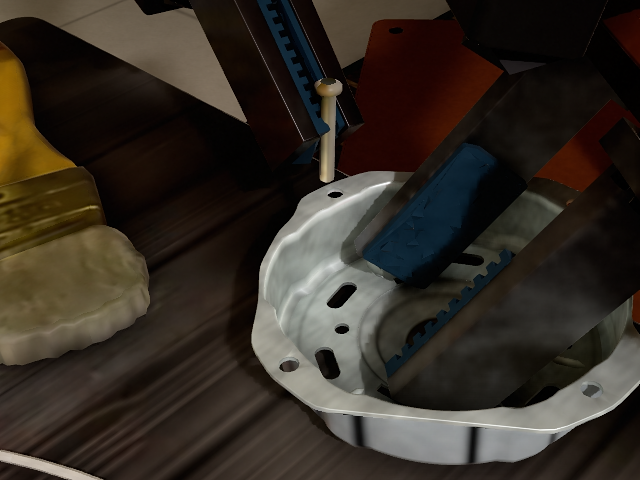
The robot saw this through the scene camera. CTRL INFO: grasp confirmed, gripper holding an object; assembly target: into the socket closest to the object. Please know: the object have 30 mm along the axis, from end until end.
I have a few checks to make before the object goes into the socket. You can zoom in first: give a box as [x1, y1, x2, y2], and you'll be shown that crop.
[220, 50, 380, 210]
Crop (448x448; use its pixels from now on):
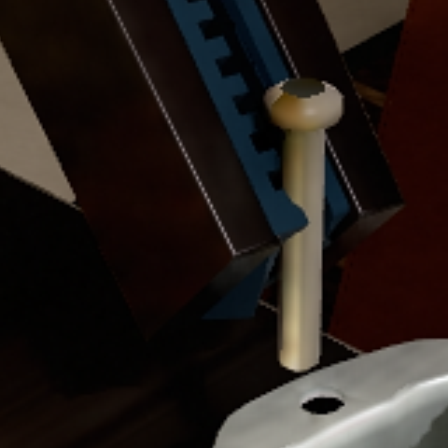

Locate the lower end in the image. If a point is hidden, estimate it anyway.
(298, 363)

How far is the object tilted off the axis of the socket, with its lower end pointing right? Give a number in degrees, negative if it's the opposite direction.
-4.4

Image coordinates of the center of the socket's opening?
(322, 400)

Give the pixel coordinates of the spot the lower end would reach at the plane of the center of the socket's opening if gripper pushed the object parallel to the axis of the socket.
(300, 387)

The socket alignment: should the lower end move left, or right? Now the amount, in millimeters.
Right, 2 mm

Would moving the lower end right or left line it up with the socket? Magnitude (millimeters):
Right, 2 mm

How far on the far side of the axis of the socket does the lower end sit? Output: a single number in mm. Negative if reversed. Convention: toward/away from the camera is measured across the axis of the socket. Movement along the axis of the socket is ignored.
3

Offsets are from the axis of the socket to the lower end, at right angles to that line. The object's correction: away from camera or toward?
Toward the camera.

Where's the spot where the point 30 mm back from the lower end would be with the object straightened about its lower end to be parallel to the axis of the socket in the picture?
(278, 98)

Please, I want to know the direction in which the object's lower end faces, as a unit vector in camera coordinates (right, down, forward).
[-0.01, 0.81, 0.59]

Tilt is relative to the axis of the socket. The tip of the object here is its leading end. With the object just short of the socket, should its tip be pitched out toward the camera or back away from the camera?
Back away from the camera

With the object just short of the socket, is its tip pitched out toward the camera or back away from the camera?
Out toward the camera

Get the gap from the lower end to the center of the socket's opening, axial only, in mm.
3 mm
